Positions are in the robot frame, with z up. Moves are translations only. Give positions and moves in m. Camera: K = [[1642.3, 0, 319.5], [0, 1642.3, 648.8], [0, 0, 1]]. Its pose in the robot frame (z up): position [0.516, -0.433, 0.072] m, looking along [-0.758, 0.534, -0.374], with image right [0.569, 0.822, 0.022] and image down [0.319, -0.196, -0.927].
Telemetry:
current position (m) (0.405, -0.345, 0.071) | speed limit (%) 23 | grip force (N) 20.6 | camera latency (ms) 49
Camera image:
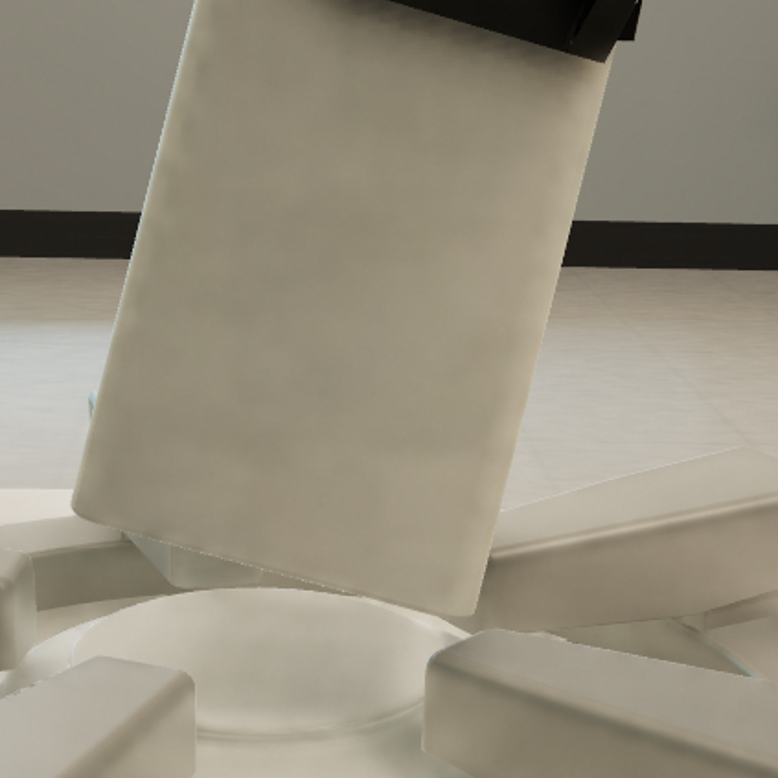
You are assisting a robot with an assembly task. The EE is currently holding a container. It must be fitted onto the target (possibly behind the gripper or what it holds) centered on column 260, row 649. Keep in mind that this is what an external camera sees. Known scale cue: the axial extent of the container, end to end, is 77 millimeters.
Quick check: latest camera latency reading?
49 ms

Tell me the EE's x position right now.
0.405
